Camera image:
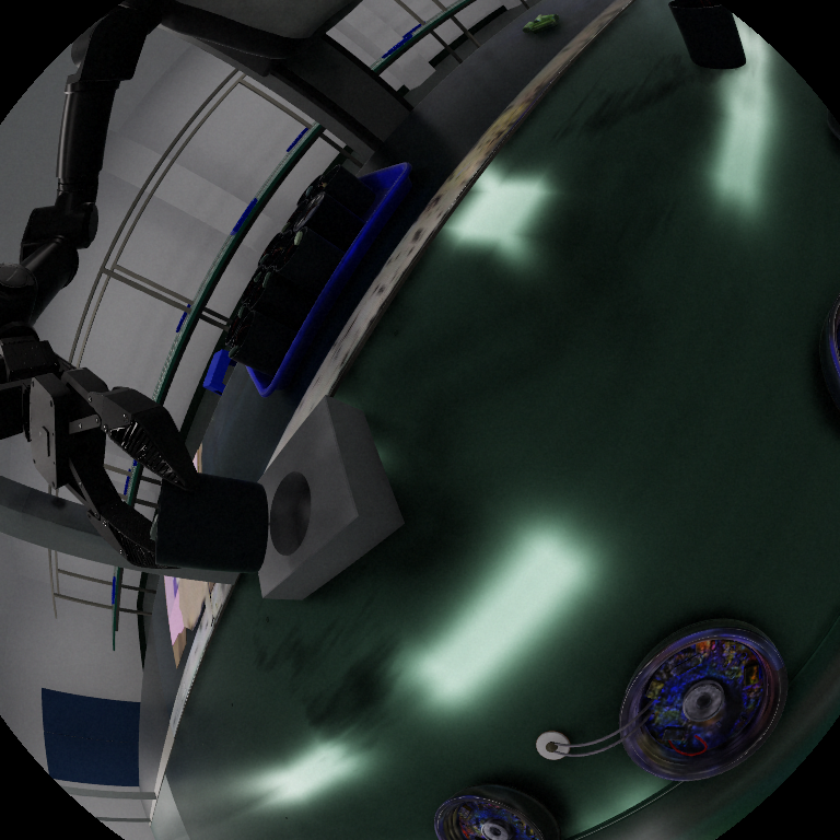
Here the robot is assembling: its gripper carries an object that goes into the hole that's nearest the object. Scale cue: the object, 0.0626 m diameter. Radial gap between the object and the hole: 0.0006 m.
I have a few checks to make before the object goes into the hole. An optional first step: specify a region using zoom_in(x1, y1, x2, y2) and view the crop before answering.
zoom_in(110, 390, 360, 640)
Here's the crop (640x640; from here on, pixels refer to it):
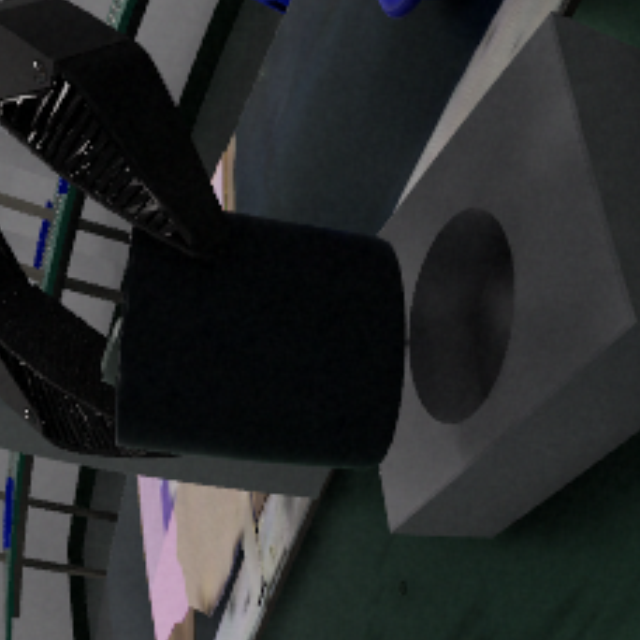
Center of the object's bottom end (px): [375, 353]
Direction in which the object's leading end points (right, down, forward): [0.75, 0.21, 0.62]
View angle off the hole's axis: 62 degrees
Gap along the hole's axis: 26 mm
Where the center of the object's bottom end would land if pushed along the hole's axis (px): [458, 367]
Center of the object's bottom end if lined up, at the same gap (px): [375, 298]
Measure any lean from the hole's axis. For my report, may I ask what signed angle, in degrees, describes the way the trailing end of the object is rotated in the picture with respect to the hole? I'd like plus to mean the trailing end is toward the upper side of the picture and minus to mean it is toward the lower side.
-4°
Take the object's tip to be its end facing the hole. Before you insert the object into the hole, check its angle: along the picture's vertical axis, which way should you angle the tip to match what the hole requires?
Down
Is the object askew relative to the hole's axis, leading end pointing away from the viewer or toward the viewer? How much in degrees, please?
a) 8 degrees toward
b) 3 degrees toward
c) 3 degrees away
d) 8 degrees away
a
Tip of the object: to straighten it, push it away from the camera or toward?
Away
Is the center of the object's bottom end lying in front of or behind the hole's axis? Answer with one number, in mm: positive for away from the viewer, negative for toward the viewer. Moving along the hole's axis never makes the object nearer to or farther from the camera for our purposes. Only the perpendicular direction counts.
-6
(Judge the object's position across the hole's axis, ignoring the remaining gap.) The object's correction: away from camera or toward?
Away from the camera.
